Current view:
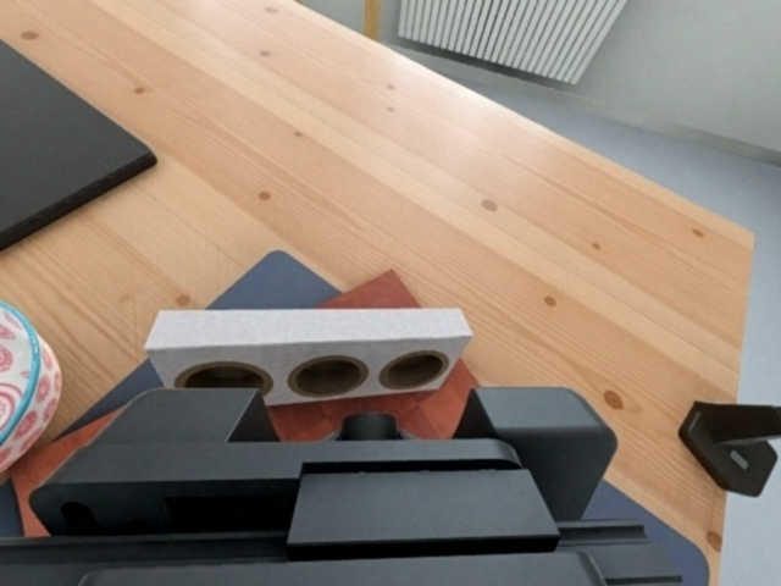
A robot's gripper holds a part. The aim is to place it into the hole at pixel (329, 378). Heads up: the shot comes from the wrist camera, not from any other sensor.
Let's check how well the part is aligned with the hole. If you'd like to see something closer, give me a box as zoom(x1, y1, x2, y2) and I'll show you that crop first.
zoom(240, 260, 470, 490)
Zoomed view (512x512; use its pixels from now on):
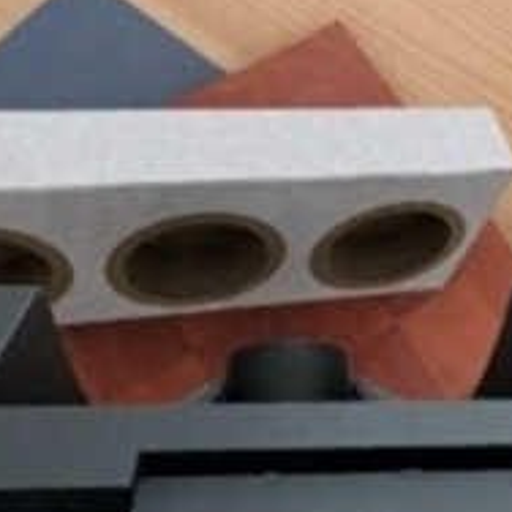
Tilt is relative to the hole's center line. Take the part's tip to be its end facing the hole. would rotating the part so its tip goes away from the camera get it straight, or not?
yes
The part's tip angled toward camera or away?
toward
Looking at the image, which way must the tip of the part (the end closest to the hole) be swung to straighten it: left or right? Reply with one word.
left
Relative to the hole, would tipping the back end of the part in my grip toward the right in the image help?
Yes
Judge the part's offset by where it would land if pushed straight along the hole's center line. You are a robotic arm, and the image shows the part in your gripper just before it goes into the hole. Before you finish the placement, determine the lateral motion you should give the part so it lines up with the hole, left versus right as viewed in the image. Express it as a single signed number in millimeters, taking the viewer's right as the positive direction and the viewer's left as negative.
-18.2 mm
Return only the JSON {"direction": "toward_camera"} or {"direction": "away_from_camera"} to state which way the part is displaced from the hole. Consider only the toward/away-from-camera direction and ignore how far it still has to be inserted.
{"direction": "away_from_camera"}
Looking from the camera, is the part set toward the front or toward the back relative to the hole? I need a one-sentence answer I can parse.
It is set toward the back.
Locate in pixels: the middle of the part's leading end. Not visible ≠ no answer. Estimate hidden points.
(289, 358)
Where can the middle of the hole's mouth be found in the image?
(198, 263)
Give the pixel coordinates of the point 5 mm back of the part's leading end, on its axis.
(288, 381)
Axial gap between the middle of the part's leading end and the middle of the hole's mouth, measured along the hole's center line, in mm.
23.2 mm
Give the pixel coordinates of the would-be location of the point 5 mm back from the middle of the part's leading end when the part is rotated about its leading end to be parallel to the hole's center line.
(292, 380)
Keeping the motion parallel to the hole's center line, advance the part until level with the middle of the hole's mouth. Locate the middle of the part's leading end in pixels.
(274, 268)
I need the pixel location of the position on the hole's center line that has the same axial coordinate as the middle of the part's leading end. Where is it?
(205, 359)
